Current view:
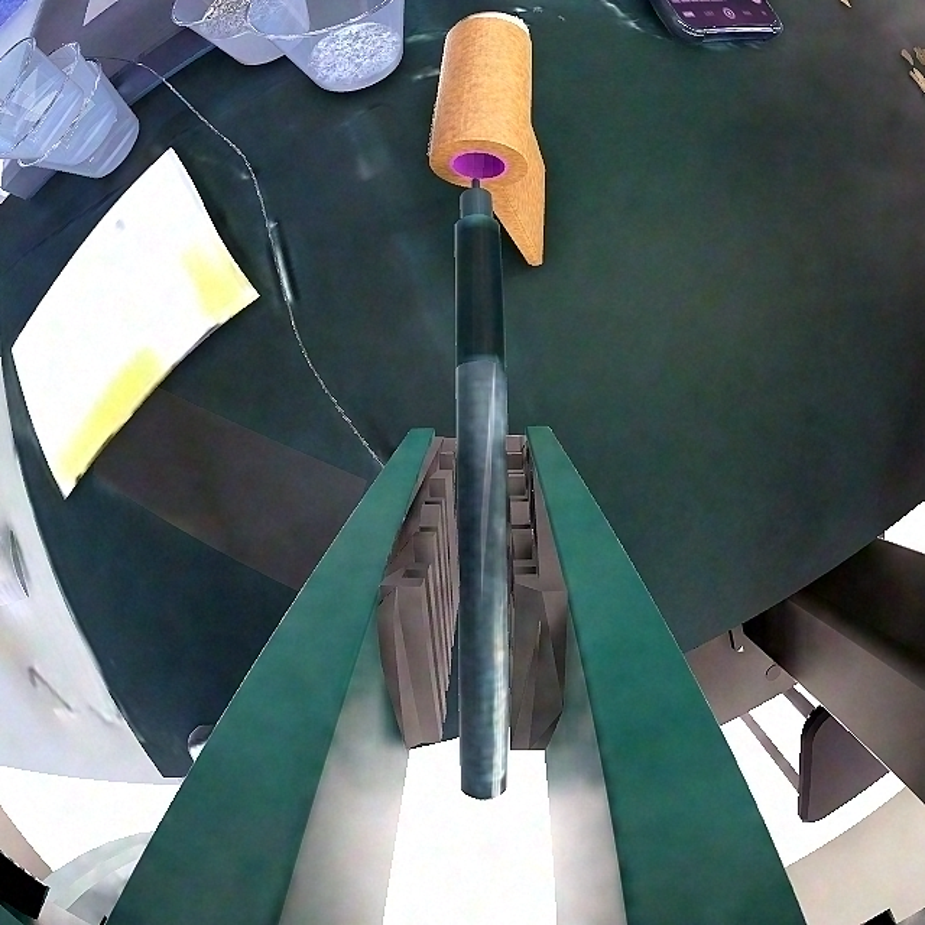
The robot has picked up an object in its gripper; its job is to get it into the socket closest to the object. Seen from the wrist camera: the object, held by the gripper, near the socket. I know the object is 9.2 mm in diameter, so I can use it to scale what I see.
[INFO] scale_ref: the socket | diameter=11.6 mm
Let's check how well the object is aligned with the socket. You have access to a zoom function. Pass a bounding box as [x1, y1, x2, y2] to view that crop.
[370, 140, 580, 350]
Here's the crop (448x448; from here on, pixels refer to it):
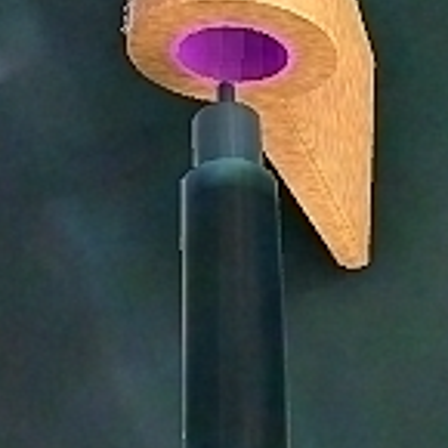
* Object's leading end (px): [225, 83]
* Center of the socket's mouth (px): [232, 55]
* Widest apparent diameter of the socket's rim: 112 px
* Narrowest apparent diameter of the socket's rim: 55 px
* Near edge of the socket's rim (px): [235, 26]
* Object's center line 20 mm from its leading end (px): [230, 237]
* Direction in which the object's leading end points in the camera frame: [-0.01, -0.99, 0.12]
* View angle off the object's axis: 48°
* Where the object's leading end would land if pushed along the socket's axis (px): [227, 54]
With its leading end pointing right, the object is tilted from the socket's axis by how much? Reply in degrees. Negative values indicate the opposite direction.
-5
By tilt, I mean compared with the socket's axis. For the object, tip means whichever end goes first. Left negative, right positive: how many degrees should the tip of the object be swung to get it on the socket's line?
5°
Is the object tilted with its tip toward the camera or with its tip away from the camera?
It's tilted 12° with its tip away from the camera.
